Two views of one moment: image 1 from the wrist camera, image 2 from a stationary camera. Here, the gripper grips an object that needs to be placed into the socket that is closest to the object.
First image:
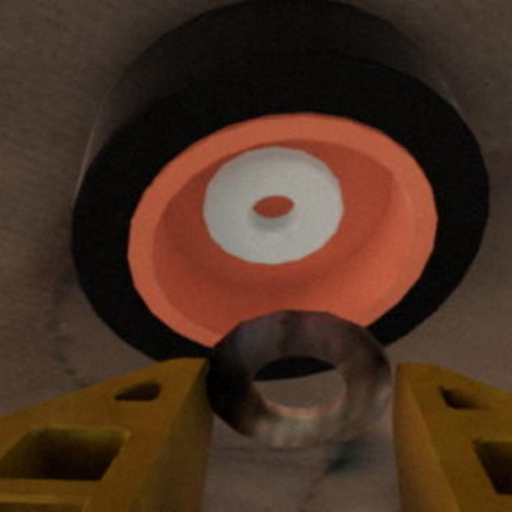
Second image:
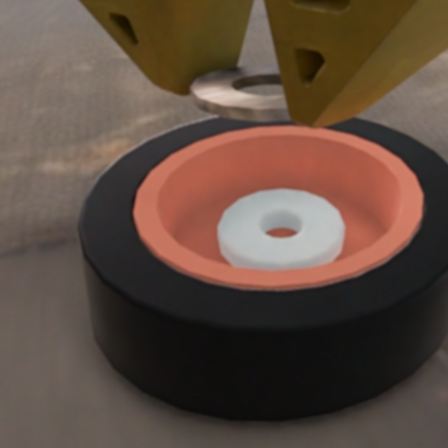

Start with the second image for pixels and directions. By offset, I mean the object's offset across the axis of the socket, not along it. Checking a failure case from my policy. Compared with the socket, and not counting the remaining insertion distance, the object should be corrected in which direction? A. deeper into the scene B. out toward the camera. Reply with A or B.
A
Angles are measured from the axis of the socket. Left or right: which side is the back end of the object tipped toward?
Left
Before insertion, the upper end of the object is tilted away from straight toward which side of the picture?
Left
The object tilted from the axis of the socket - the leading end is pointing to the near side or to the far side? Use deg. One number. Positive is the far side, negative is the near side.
-10
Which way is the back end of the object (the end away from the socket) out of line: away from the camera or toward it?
Away from the camera
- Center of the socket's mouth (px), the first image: (283, 252)
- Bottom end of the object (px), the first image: (299, 377)
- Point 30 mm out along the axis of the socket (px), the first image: (305, 418)
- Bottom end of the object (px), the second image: (271, 96)
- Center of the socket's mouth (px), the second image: (282, 192)
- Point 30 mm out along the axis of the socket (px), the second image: (285, 42)
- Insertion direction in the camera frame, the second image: [-0.06, 0.88, 0.46]
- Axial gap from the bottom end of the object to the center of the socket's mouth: 21.4 mm
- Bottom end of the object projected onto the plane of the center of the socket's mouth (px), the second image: (269, 200)
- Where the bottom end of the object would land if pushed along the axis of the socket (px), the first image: (284, 267)
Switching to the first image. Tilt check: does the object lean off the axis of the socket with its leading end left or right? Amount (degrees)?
Right, 7°
